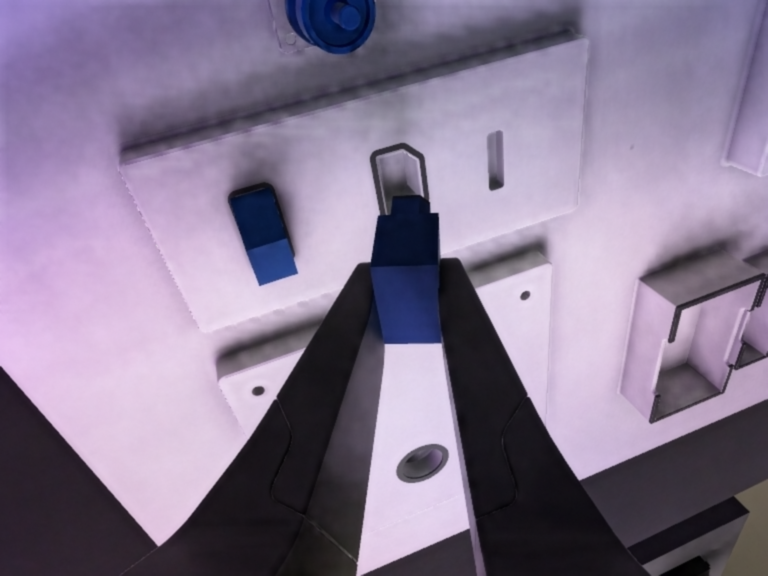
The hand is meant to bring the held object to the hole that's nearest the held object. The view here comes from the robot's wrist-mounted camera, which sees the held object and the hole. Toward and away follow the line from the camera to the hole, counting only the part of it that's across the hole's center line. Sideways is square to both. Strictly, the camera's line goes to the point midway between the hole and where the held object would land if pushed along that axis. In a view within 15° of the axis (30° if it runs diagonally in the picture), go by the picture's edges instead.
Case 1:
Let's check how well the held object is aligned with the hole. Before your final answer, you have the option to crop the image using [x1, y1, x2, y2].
[310, 120, 540, 350]
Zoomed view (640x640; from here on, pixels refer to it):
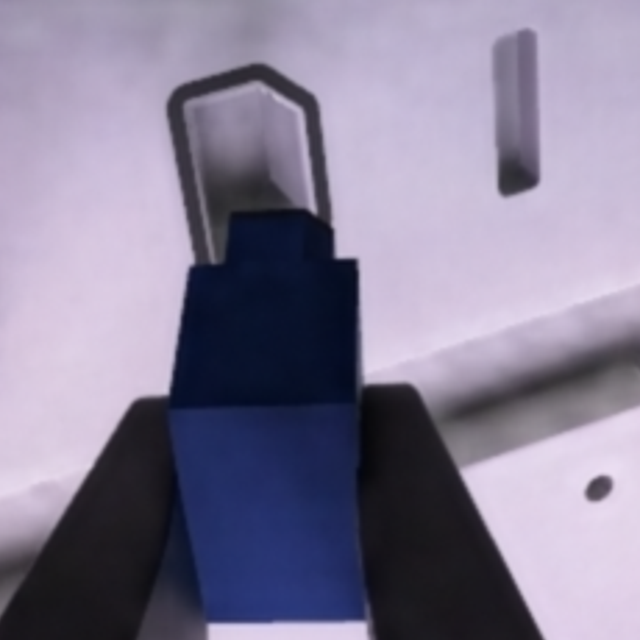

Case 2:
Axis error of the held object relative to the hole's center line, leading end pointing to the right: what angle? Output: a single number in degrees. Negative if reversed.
24.1
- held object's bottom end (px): (288, 295)
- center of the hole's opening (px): (256, 185)
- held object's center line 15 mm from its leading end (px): (280, 416)
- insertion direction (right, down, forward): [-0.32, -0.53, 0.79]
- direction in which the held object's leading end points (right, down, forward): [0.08, -0.69, 0.72]
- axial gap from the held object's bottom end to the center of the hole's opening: 20 mm
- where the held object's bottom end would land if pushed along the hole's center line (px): (210, 202)
